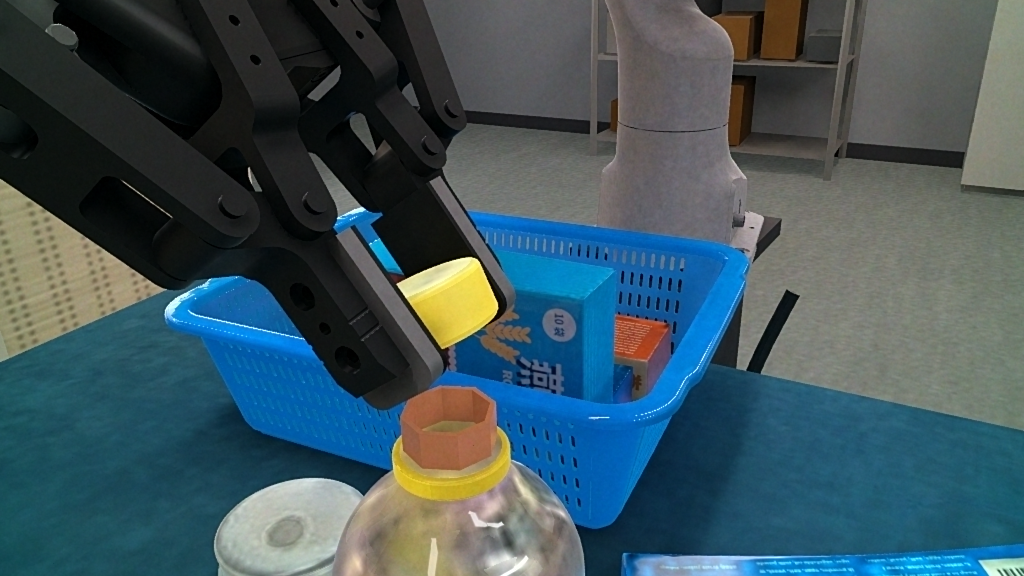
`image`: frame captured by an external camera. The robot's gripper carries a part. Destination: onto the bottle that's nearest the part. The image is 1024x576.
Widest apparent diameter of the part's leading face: 125 px
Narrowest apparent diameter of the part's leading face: 28 px
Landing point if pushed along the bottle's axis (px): (448, 410)
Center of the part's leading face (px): (443, 333)
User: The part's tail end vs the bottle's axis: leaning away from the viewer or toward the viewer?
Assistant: Away
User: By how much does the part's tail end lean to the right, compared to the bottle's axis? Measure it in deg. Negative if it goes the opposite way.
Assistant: -20
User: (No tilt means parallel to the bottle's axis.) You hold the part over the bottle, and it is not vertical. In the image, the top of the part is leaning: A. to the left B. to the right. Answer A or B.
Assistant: A
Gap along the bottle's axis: 21.3 mm
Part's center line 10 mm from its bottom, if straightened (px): (440, 295)
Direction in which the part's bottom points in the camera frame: [0.39, 0.90, 0.21]
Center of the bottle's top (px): (448, 409)
